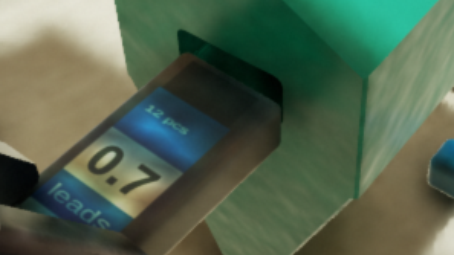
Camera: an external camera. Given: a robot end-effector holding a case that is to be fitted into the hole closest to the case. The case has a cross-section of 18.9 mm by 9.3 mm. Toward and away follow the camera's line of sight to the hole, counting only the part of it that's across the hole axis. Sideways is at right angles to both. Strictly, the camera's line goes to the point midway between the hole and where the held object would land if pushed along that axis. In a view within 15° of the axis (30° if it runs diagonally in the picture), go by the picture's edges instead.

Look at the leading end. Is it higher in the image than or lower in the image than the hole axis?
Lower
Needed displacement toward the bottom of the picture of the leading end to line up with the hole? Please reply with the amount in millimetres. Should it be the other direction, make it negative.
-2.6
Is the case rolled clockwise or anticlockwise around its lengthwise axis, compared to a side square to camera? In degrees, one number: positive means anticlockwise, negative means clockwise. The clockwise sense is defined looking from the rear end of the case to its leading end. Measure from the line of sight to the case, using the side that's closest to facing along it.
32
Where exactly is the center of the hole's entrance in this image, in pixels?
(229, 76)
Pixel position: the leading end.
(235, 95)
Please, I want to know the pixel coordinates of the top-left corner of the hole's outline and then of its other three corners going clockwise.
(176, 26), (282, 80), (283, 127), (181, 72)
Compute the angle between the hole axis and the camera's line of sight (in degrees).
58°
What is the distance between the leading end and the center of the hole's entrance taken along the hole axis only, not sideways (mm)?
2.5 mm
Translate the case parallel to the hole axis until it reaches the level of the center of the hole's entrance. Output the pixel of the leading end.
(245, 84)
